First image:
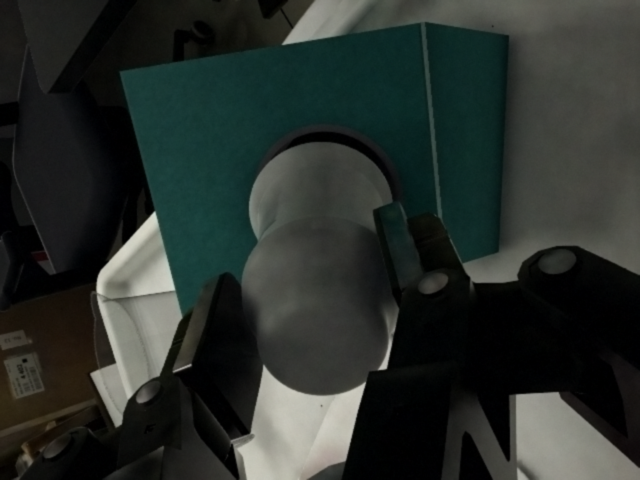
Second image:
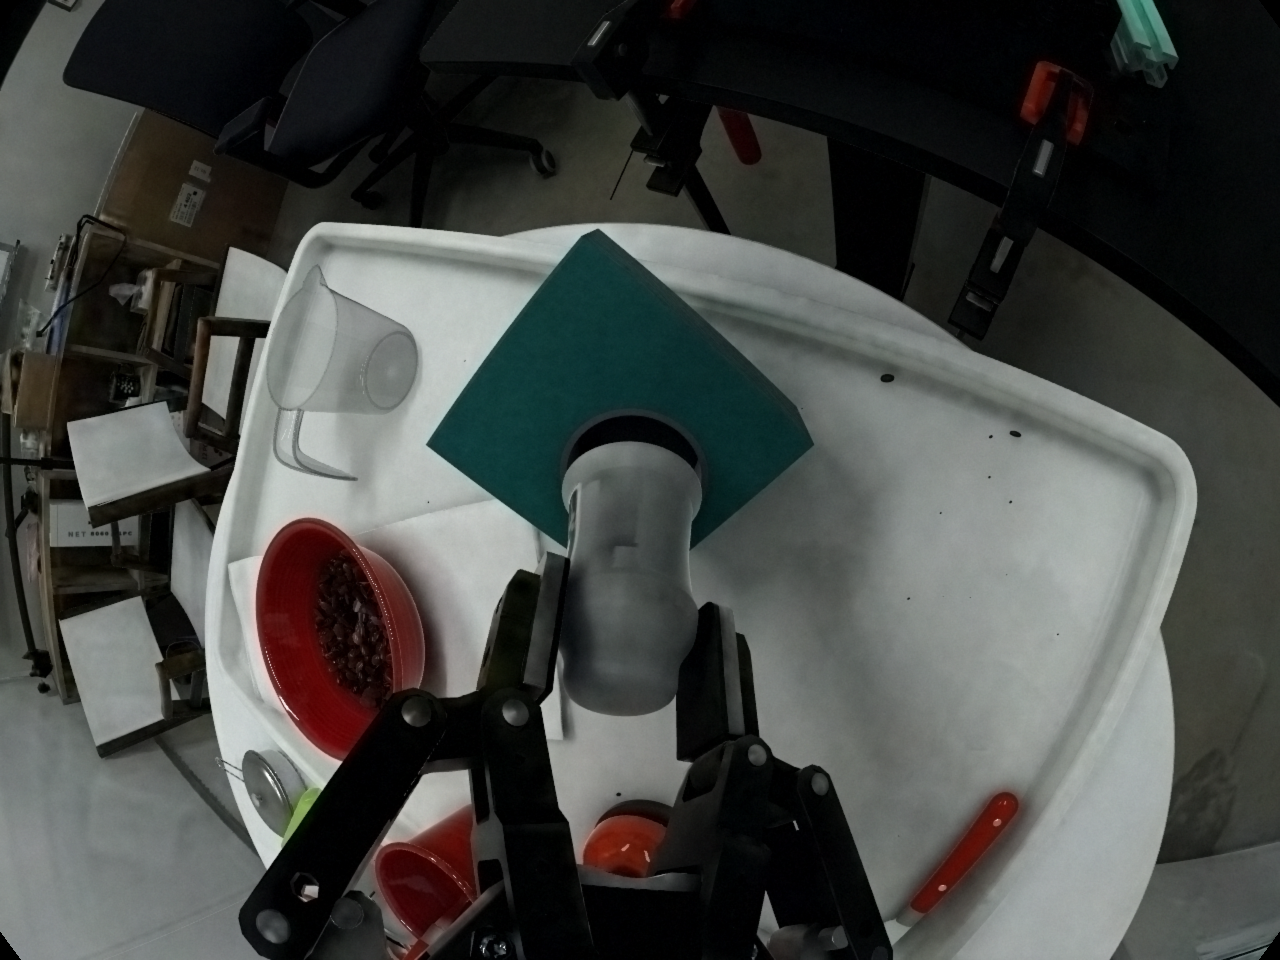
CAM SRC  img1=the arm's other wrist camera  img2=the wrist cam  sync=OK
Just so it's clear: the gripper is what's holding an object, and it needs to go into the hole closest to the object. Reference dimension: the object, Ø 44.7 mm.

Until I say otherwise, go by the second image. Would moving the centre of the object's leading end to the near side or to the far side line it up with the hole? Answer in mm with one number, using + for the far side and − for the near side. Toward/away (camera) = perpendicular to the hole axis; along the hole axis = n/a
0.2
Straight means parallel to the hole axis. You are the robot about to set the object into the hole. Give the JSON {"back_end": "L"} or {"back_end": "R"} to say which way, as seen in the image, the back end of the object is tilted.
{"back_end": "R"}
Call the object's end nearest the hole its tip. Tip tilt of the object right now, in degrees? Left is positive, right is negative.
+4°
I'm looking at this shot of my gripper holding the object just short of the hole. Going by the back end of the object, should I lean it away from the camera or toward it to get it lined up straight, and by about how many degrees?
Toward the camera, 13°
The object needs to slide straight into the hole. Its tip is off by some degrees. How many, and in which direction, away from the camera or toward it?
13 degrees, toward the camera.
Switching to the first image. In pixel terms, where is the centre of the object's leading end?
(320, 209)
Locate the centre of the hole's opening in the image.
(326, 200)
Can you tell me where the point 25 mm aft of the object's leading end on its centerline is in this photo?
(321, 247)
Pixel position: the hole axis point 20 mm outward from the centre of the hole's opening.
(313, 220)
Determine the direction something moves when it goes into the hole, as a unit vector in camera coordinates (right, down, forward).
[0.20, -0.35, 0.91]
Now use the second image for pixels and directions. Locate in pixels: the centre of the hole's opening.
(633, 477)
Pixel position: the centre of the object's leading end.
(631, 493)
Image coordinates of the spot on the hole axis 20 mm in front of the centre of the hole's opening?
(628, 510)
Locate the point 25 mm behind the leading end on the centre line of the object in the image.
(628, 554)
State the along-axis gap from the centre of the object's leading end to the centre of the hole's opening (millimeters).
10.2
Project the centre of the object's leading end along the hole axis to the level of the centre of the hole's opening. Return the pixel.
(634, 477)
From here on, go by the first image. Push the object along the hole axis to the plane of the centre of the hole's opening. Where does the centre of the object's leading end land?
(327, 199)
